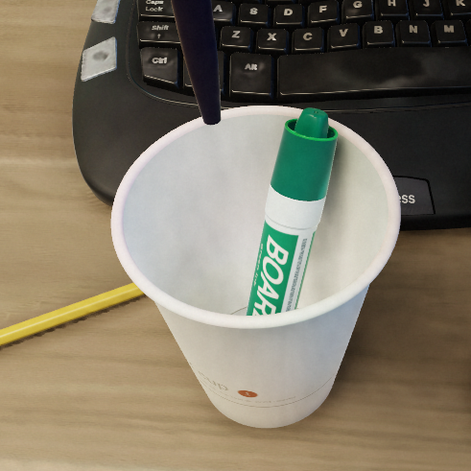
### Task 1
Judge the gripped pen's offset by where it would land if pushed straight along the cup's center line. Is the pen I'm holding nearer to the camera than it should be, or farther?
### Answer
It's farther than it should be.
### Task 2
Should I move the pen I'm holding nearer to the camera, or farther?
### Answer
I should move it nearer.
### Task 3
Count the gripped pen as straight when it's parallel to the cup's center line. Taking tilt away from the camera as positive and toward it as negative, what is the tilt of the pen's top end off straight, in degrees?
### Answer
+6°
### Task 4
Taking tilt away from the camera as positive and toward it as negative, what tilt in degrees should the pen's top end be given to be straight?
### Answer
-6°
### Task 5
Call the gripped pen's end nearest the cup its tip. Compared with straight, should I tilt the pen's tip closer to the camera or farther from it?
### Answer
Farther from the camera.
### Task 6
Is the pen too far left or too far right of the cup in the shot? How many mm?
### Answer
Left, 9.9 mm
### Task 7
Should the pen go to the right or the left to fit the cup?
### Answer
It should go to the right.
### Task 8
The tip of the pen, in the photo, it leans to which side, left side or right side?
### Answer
right
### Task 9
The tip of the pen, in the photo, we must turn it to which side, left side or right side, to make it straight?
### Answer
left
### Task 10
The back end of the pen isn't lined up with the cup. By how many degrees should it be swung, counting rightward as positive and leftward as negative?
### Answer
+2°
